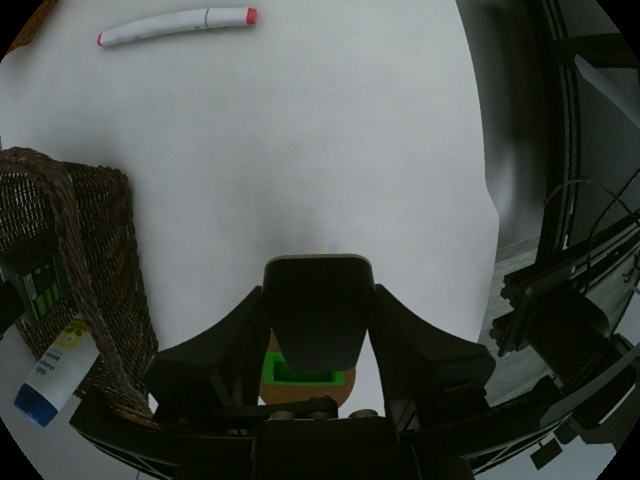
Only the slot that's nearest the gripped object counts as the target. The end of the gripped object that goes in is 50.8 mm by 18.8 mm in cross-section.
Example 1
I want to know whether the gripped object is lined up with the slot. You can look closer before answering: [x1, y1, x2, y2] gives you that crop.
[250, 230, 430, 410]
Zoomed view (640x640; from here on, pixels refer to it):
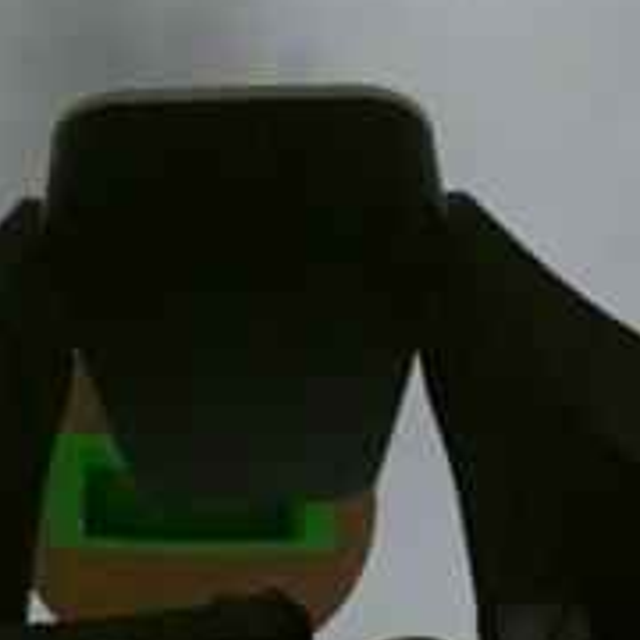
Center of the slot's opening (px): (193, 495)
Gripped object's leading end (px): (254, 468)
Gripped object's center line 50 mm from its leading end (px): (250, 369)
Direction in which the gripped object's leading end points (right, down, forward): [0.02, 0.74, 0.67]
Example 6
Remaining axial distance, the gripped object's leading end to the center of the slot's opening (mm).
Can't tell exactly when looking along the axis: roughly 22 to 46 mm. A side view would settle it.
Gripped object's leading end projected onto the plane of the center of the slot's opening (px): (240, 496)
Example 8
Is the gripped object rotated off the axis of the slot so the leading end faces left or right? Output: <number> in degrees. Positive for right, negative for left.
8
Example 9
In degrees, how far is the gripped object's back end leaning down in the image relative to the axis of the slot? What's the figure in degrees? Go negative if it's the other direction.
-5
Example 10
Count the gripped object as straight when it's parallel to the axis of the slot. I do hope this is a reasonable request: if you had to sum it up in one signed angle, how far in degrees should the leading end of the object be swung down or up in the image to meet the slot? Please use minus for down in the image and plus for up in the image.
+5°
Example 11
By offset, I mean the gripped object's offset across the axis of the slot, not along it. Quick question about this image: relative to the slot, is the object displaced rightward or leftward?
It's displaced rightward.
